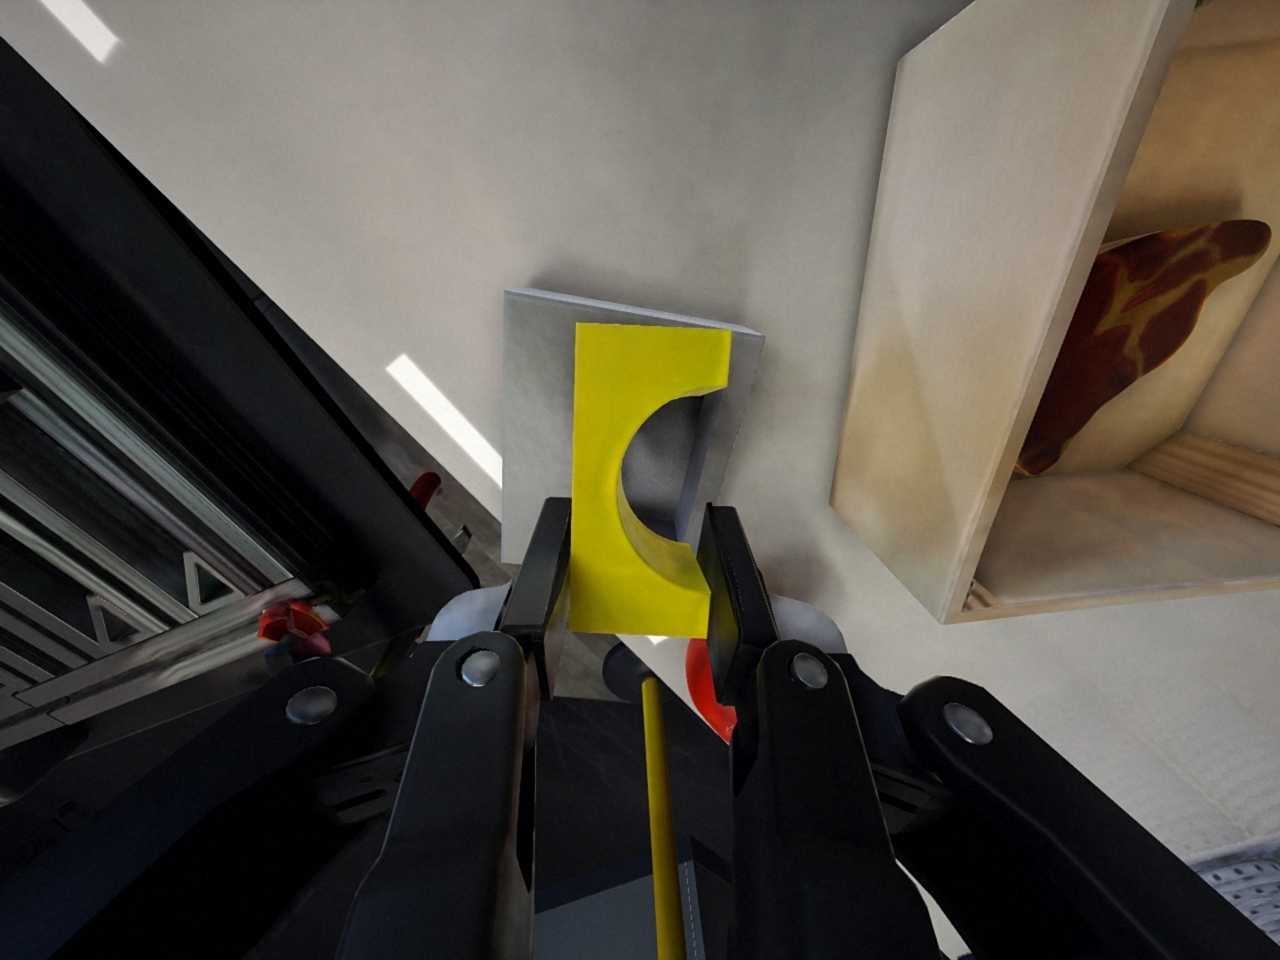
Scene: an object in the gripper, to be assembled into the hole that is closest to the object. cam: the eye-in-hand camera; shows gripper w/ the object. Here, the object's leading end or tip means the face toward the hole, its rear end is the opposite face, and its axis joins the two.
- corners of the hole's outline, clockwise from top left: [622, 359], [727, 376], [680, 552], [596, 543]
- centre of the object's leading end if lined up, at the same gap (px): [658, 488]
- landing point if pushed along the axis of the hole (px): [640, 450]
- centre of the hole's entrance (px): [655, 468]
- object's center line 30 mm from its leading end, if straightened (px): [649, 532]
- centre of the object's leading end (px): [642, 469]
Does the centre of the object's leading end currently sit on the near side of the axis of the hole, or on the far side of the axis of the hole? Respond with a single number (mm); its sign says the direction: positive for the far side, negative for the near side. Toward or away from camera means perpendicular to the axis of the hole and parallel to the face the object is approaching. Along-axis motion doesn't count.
-6.8
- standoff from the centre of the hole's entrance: 13.2 mm
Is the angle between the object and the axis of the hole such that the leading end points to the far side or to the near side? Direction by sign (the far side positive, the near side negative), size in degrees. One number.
19
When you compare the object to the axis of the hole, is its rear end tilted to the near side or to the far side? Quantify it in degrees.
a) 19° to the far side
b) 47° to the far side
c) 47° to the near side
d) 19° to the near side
d
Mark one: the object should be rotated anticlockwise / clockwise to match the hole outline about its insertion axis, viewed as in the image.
clockwise
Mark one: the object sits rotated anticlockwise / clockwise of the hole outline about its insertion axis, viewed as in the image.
anticlockwise
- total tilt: 19°
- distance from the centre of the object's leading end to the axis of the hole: 7.7 mm
